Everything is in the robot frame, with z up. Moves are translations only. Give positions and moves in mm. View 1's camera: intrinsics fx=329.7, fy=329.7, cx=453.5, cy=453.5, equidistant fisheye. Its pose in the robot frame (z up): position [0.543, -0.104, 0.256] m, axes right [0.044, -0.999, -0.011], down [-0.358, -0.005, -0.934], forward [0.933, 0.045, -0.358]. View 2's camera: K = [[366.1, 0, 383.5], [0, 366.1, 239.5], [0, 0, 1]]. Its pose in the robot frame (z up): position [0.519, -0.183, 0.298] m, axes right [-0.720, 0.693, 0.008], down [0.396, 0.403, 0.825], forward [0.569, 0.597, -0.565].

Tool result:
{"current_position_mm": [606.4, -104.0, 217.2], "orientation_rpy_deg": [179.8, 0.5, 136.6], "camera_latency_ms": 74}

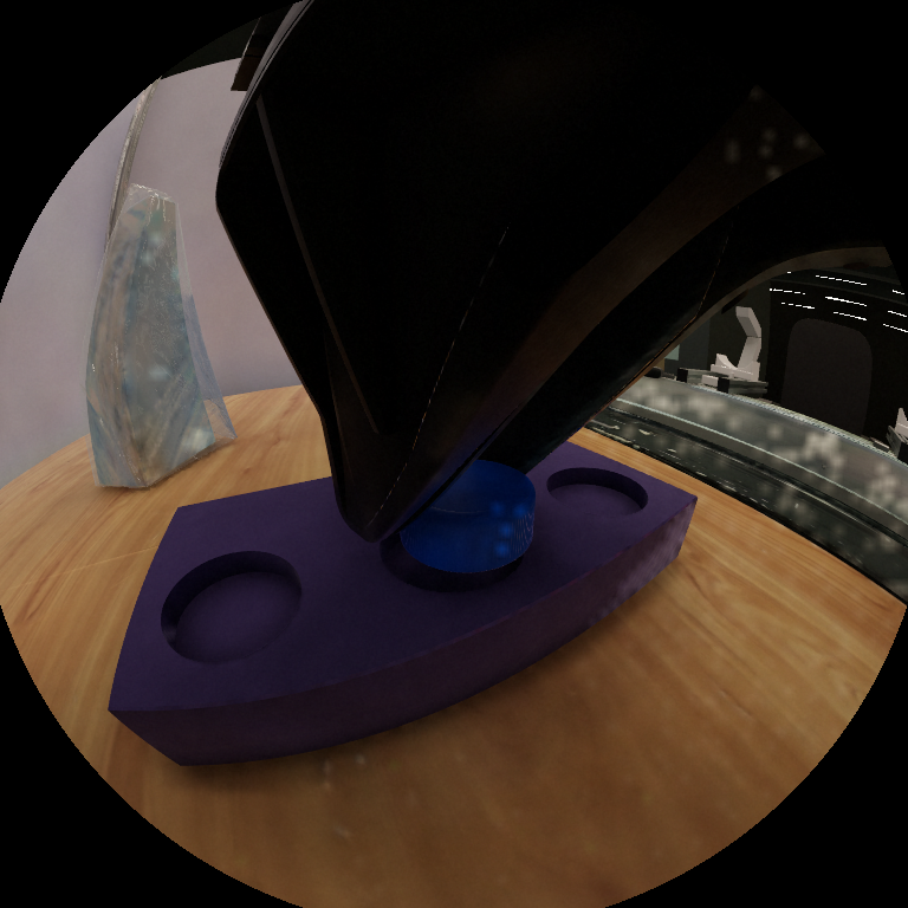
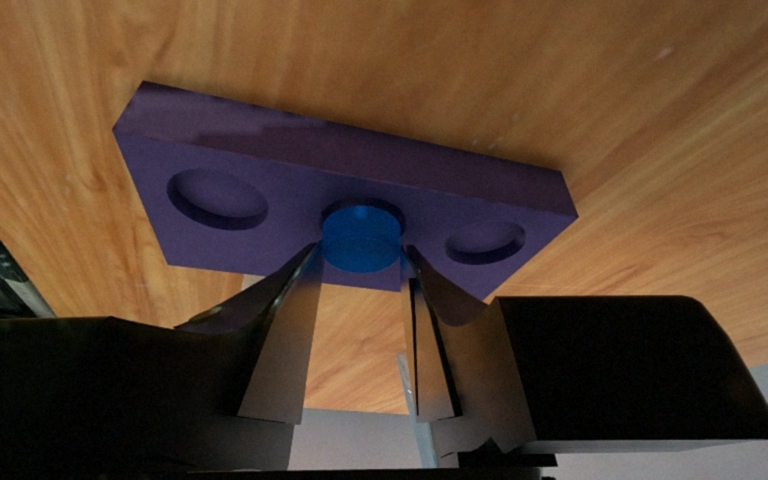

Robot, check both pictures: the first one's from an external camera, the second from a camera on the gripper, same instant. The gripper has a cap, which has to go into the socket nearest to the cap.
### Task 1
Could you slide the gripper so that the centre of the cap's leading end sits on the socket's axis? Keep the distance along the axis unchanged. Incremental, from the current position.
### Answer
[3.4, 3.5, 0.0]
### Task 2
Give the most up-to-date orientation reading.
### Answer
[179.8, 0.5, 136.6]
